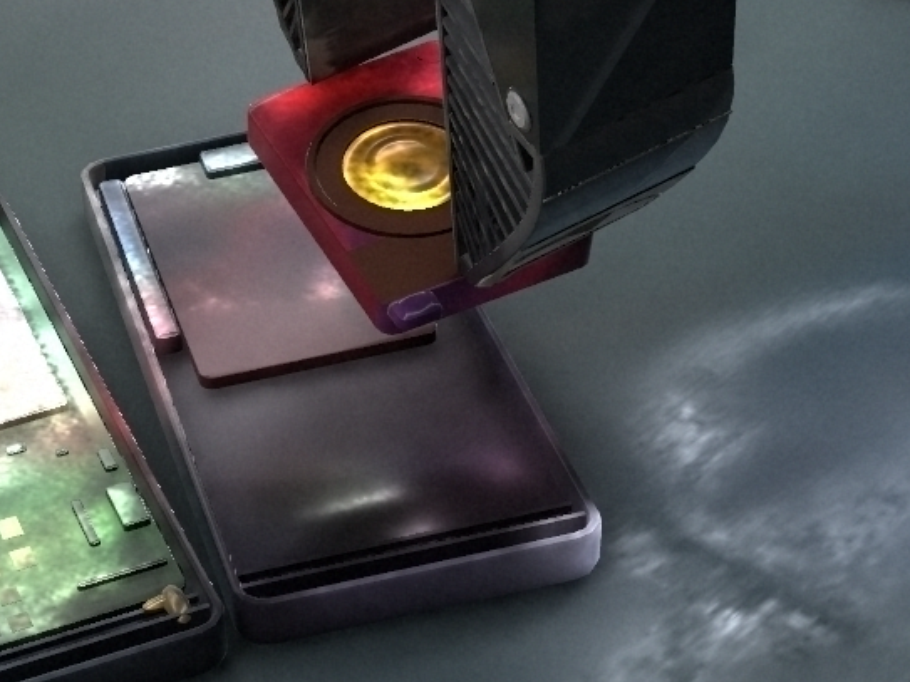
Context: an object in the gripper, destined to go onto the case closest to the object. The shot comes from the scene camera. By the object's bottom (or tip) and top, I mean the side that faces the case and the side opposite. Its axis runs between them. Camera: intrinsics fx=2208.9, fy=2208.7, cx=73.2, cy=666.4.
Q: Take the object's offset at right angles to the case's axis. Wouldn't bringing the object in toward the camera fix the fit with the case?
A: Yes
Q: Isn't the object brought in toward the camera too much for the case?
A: No
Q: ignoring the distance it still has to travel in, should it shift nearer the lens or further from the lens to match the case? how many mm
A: nearer the lens, 7.4 mm
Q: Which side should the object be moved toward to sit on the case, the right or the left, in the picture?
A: left
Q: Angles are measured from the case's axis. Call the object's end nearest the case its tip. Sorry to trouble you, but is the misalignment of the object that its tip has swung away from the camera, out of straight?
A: Yes
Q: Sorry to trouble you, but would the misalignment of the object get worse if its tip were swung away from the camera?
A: Yes
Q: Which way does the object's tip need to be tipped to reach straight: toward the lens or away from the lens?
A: Toward the lens, by 9°.
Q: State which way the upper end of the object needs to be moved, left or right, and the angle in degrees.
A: Left, 2 degrees
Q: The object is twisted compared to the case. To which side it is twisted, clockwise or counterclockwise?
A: Counterclockwise
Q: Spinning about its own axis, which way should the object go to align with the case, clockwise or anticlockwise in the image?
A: It should go clockwise.
